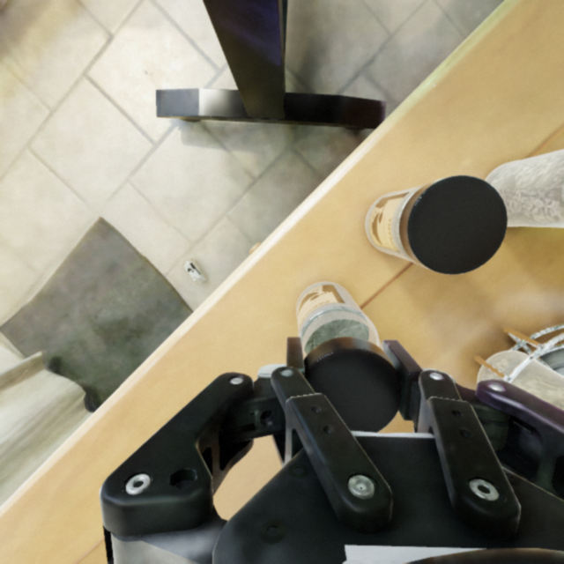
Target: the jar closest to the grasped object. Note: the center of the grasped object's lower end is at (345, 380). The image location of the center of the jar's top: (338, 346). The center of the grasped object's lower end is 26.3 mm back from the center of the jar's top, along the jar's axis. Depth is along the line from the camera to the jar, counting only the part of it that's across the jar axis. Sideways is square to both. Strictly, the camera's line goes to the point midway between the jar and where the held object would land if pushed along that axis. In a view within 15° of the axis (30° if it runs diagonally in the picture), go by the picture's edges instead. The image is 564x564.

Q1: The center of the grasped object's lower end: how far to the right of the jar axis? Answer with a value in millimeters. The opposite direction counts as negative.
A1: -2.6
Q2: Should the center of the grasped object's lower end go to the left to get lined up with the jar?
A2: No
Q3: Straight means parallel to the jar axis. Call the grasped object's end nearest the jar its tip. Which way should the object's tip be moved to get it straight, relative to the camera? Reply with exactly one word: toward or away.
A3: away
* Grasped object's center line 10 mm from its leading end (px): (349, 393)
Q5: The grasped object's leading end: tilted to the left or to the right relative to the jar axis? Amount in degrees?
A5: Right, 2°
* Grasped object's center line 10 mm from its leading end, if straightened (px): (349, 392)
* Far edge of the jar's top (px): (351, 381)
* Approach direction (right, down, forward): [0.02, -0.19, 0.98]
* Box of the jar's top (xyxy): [298, 307, 379, 383]
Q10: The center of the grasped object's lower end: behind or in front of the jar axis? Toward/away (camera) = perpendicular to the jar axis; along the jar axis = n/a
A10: Behind
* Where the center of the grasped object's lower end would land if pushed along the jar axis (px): (337, 356)
